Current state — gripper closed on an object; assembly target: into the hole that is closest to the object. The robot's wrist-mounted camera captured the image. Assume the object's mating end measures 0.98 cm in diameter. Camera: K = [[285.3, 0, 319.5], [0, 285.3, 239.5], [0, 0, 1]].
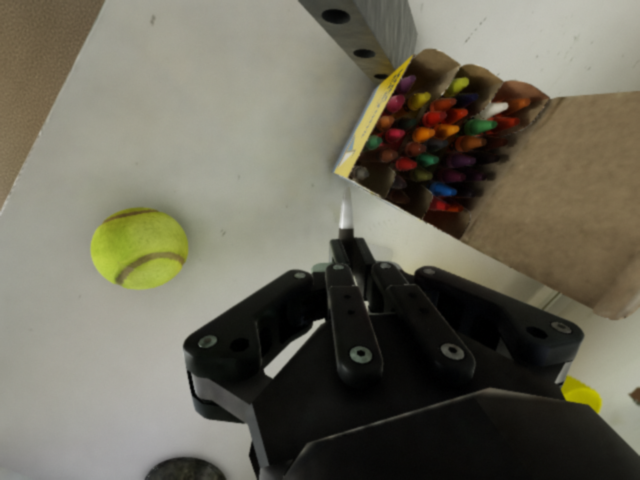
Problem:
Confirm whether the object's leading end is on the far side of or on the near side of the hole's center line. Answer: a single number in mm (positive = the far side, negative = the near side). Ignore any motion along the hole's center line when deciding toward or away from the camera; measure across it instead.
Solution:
-5
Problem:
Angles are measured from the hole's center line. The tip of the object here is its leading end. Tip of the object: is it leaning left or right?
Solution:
Left.
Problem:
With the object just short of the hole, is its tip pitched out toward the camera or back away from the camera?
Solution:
Back away from the camera
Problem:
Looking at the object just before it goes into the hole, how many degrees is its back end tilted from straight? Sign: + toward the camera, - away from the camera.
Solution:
+6.7°
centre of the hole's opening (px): (364, 53)
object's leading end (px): (347, 187)
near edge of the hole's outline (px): (365, 49)
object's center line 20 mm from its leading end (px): (346, 220)
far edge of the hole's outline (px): (363, 57)
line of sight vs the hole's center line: 71.7°
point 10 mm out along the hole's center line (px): (361, 73)
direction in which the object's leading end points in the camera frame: [0.00, -0.99, -0.14]
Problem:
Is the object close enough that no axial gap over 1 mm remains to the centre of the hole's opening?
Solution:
no
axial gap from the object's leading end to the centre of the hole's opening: 72 mm
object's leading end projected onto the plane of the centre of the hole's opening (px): (364, 50)
